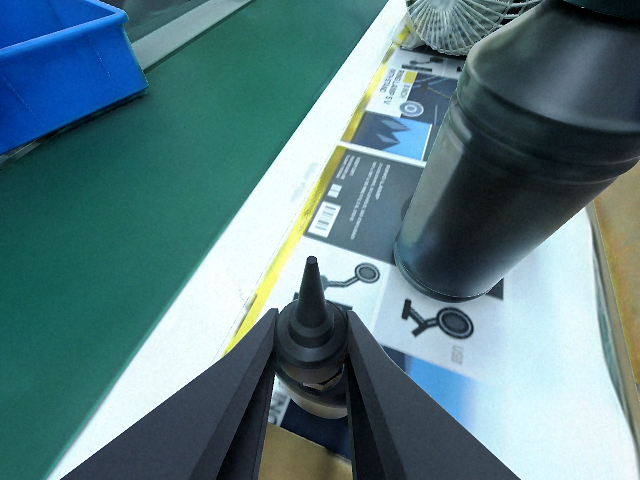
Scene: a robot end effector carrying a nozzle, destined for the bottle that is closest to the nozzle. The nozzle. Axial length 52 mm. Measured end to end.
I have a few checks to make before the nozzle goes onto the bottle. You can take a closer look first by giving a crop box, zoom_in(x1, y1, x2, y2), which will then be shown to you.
zoom_in(180, 230, 410, 460)
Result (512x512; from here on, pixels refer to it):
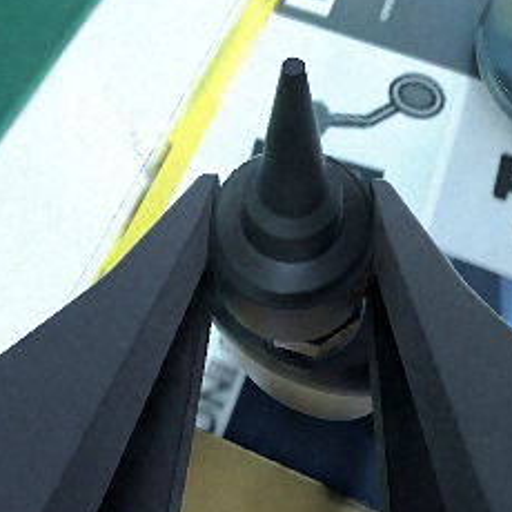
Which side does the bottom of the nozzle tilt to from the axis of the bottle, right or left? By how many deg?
left, 0.8°
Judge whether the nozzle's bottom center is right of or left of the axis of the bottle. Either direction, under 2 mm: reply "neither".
left
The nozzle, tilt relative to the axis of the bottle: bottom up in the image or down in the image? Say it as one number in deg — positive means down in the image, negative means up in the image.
8.1
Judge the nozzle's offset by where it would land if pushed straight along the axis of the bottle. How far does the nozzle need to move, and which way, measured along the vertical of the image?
2 mm toward the bottom
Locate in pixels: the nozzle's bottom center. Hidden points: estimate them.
[292, 260]
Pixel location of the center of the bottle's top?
[309, 279]
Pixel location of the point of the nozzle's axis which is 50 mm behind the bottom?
[293, 77]
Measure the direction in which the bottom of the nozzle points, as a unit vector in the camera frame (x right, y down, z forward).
[-0.02, 0.68, 0.73]
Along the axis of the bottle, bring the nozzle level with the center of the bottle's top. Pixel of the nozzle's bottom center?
[292, 267]
